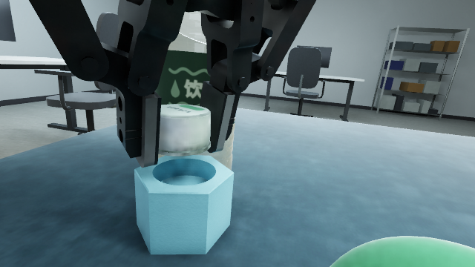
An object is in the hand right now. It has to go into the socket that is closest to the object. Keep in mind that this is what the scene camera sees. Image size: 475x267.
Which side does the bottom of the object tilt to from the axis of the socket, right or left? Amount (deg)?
0.5 deg right
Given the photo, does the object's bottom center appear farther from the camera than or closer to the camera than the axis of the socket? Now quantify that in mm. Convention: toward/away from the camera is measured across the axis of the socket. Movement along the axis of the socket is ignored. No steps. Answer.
0.4 mm closer
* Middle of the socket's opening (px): (185, 170)
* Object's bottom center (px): (179, 145)
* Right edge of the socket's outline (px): (215, 169)
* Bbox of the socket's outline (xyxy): [152, 158, 216, 185]
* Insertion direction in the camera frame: [-0.08, 0.96, 0.28]
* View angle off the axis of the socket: 64.6 deg
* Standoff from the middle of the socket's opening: 15.6 mm
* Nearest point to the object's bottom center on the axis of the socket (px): (185, 144)
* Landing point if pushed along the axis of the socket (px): (179, 170)
